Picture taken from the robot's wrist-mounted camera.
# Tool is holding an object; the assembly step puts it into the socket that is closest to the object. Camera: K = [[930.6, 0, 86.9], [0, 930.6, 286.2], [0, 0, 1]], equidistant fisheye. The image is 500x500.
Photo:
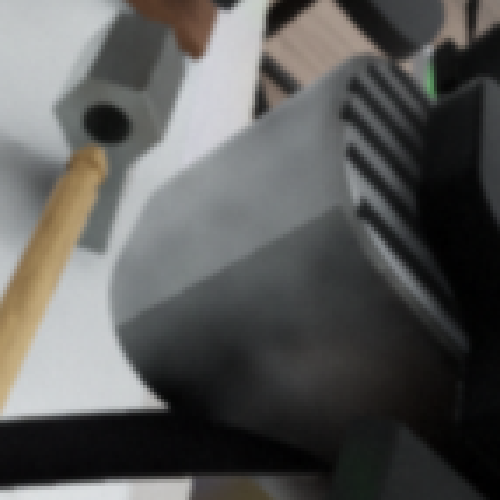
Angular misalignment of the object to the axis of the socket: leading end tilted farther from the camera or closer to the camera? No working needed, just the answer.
closer
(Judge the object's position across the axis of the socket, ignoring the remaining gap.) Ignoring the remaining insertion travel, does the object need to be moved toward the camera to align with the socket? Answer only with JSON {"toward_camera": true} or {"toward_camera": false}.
{"toward_camera": true}
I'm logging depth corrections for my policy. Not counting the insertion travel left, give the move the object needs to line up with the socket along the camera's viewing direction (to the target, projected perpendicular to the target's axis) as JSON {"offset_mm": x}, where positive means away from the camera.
{"offset_mm": -6}
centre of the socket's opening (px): (107, 124)
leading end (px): (94, 153)
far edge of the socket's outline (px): (99, 142)
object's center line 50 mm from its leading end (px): (28, 294)
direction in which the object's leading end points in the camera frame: [0.29, -0.71, 0.64]
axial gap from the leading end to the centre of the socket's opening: 0.5 cm
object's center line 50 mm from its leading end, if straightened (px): (35, 290)
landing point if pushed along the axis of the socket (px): (99, 141)
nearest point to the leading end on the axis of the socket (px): (101, 136)
